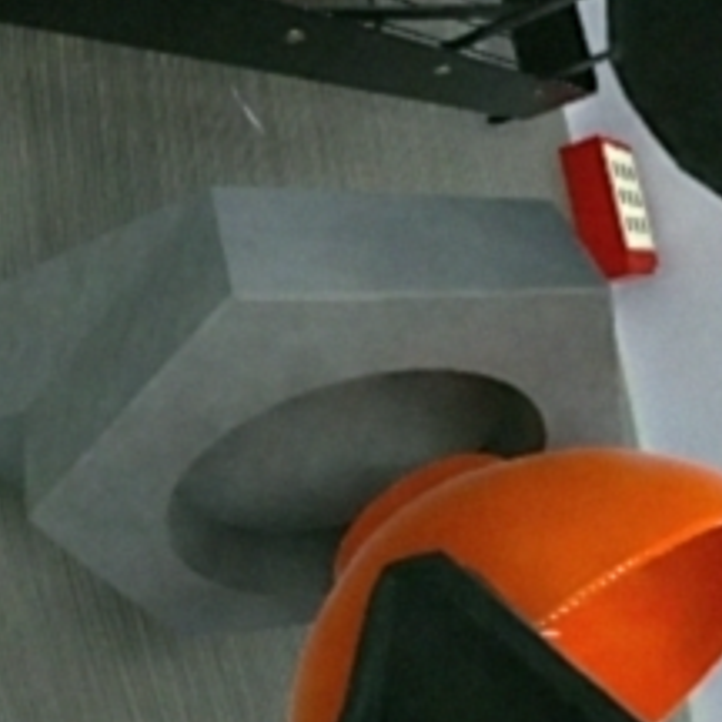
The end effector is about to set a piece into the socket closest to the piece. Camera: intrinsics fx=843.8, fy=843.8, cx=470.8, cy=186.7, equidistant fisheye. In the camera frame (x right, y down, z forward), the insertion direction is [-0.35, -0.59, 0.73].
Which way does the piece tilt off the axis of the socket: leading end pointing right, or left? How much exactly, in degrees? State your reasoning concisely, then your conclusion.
Leading end at (428, 532)
10 mm back along its center line: (452, 562)
If it were straight, that would be at (443, 568)
The difference has a component of 10.2 px right
At about 4.54 px/mm, that's 10.2 / 4.54 = 2.2 mm
Its back end leans asin(2.2 / 10) = 13° that way, so its leading end points left
=> left, 13°
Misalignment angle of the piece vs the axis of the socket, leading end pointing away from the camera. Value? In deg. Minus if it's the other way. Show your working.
If it were straight, the piece would be seen about 63° from end-on
It's seen about 59° from end-on
Its back end leans 63 - 59 = 4° closer to the camera, so its leading end points farther from the camera
=> 4
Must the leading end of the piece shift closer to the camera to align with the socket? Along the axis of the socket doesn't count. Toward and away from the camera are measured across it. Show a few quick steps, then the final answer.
Leading end at (428, 532), socket at (363, 501)
Gap along the axis ≈ 6.2 mm
Pushed straight in, it lands at (419, 510)
Its miss has a component of 26.7 px farther from the camera
Scale that way ≈ 2.16 px/mm
Offset = 26.7 / 2.16 = 12.4 mm
=> yes
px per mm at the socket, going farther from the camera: 2.3
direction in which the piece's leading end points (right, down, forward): [-0.54, -0.44, 0.72]
